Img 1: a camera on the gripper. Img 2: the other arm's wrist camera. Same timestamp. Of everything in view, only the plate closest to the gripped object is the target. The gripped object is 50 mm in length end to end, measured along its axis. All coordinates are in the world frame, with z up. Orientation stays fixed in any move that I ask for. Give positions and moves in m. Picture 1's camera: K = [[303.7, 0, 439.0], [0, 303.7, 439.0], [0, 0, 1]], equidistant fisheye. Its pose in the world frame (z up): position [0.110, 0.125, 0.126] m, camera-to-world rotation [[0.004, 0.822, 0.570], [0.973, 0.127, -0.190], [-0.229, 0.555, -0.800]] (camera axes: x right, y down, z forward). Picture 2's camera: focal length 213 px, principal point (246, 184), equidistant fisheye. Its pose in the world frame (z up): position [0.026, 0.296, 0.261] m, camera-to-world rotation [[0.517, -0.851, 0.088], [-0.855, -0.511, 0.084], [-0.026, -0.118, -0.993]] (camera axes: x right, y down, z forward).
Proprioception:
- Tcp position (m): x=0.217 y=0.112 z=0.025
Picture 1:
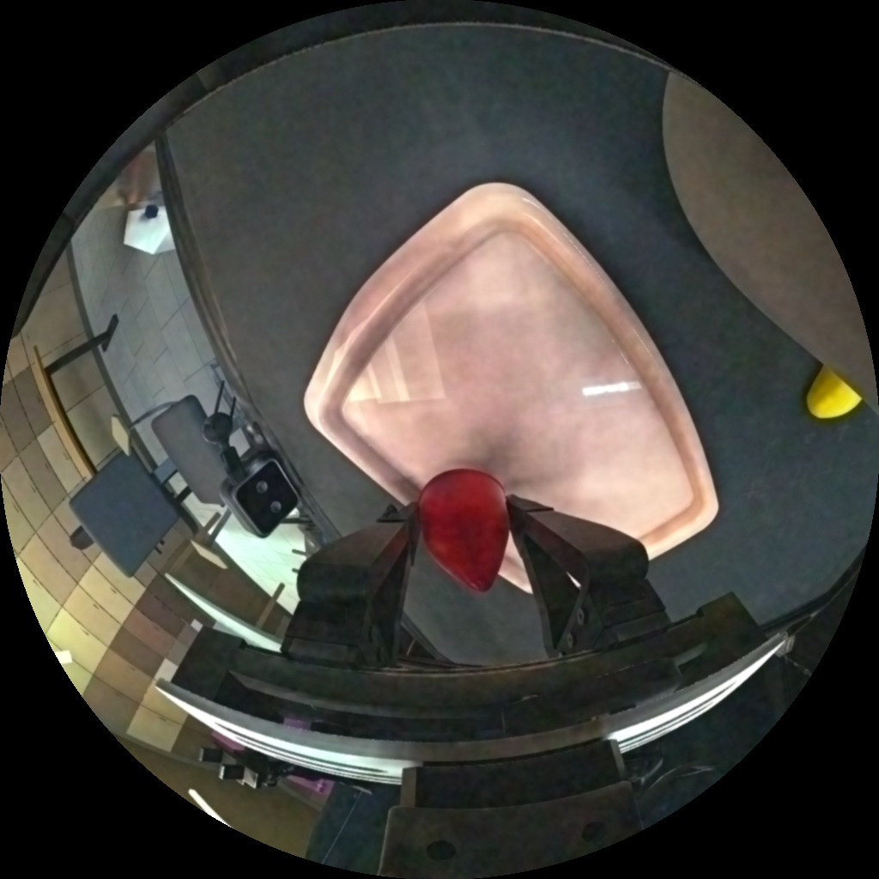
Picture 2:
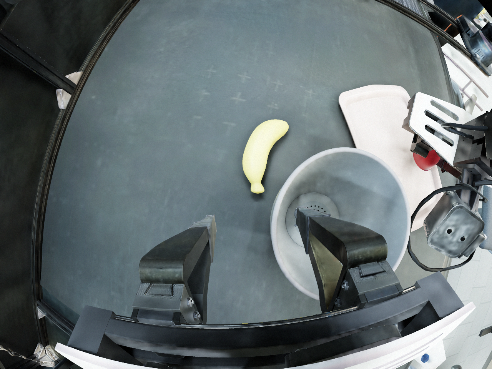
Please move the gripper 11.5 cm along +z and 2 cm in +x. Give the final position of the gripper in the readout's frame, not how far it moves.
x=0.237 y=0.112 z=0.140
